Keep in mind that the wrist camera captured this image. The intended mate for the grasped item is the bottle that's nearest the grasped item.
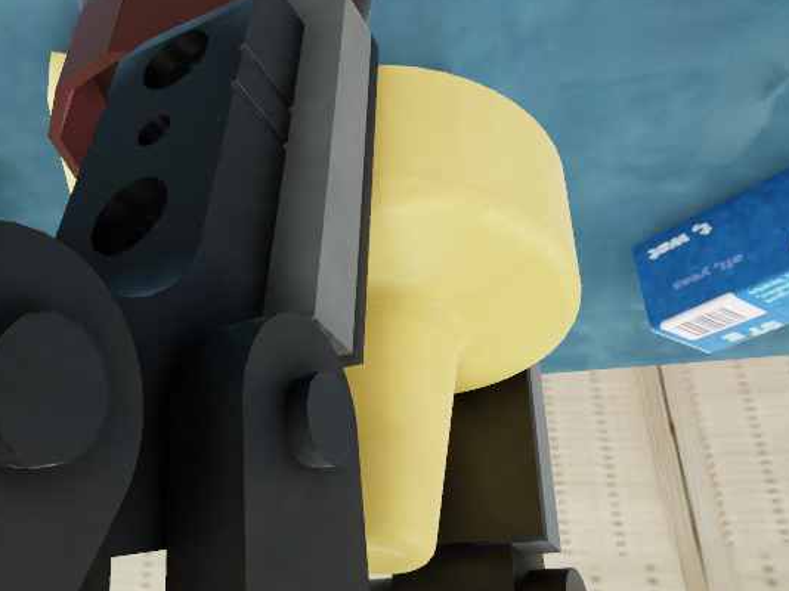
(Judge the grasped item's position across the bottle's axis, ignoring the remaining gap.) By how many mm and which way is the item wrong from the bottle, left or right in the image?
22.7 mm right
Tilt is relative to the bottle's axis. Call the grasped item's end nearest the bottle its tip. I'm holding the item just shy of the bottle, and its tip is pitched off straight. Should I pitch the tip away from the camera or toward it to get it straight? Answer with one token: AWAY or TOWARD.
TOWARD
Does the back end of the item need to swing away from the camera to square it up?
Yes
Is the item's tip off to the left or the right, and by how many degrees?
The right, 2°
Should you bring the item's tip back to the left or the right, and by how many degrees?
The left, 2°
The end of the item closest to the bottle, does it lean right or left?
It leans right.
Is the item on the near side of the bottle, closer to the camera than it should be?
Yes
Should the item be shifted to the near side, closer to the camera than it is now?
No
